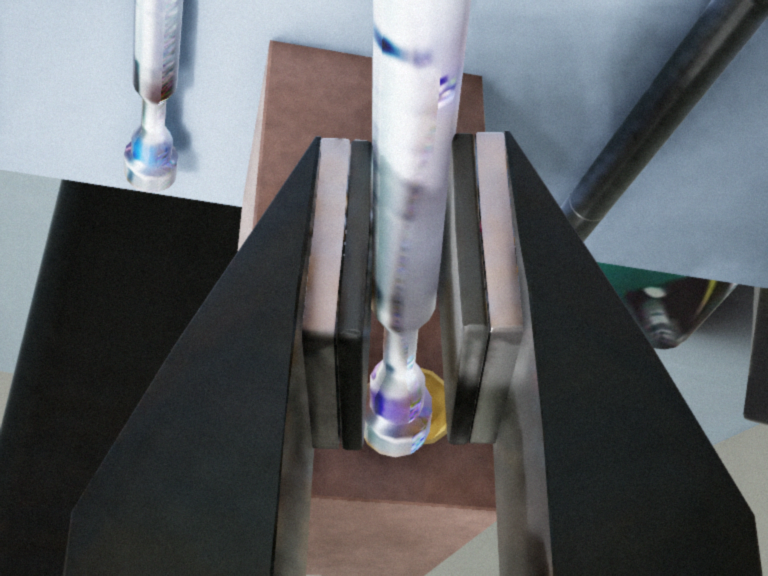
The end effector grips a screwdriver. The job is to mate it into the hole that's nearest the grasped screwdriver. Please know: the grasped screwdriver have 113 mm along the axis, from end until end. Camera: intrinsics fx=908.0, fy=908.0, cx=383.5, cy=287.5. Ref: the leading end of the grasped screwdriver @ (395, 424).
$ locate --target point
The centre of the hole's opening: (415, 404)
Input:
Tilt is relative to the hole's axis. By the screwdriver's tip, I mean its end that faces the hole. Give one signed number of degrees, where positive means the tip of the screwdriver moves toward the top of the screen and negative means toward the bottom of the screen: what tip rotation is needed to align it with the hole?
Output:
5
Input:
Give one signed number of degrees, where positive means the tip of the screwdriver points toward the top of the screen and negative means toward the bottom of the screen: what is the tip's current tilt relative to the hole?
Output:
-5
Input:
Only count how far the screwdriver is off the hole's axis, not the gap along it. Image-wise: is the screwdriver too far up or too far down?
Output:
Too far down
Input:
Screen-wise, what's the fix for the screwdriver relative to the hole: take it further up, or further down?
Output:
Take it further up on the screen.
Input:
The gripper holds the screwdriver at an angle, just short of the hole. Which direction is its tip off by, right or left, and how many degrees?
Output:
Right, 12 degrees
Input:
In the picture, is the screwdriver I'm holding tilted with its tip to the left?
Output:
No
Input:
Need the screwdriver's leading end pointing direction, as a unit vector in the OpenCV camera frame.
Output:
[-0.01, 0.55, 0.83]
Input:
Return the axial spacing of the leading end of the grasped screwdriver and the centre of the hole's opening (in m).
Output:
0.0141 m
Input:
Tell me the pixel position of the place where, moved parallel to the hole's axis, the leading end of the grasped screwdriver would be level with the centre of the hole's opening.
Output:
(374, 453)
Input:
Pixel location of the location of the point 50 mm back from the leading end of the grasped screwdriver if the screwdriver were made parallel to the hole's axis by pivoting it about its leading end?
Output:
(510, 258)
